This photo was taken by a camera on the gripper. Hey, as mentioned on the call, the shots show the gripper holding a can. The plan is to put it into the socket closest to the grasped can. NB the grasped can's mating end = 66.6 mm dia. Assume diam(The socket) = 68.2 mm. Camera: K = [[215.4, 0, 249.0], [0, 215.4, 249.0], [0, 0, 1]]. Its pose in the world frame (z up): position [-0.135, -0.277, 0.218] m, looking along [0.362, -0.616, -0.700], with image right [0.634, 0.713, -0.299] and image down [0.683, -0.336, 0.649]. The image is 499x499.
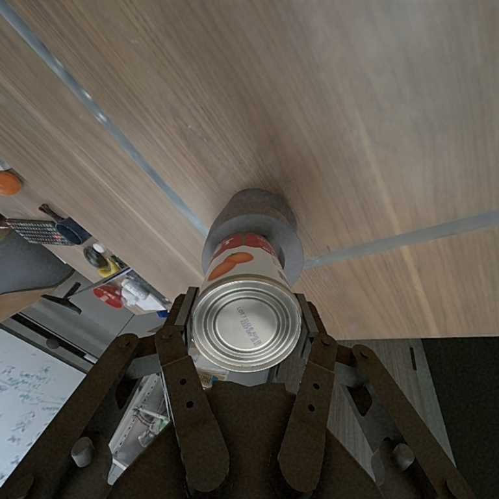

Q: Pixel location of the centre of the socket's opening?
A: (253, 263)
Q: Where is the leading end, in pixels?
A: (244, 262)
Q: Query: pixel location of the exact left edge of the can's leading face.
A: (212, 265)
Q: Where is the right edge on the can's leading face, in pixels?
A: (276, 259)
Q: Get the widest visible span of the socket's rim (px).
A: 64 px
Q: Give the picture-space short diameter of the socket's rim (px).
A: 56 px
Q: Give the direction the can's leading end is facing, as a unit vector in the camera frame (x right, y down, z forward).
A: [-0.03, -0.33, 0.94]
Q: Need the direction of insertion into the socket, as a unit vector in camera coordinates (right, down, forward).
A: [-0.05, -0.43, 0.90]
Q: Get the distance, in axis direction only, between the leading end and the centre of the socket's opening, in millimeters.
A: 5.0 mm
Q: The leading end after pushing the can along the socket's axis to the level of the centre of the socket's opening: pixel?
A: (244, 260)
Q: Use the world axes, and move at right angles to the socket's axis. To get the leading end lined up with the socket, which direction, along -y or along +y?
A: +y
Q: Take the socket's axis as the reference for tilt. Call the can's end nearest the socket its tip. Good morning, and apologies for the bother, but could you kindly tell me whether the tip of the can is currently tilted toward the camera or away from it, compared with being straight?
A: Away
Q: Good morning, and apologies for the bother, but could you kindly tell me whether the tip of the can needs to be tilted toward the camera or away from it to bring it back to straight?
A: Toward
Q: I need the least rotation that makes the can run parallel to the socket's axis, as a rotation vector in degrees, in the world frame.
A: [3, 5, -2]
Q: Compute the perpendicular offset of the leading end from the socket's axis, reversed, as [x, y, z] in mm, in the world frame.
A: [9.3, 3.9, -2.0]
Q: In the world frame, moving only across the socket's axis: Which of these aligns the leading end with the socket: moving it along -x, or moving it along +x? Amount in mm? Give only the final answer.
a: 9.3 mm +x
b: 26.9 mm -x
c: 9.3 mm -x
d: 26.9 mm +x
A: a
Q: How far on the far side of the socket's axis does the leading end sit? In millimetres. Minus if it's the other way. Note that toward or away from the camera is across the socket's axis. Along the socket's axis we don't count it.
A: -5.2
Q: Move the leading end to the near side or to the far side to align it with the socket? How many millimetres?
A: Far side, 5.2 mm
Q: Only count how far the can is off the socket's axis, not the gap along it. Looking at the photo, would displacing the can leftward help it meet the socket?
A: No
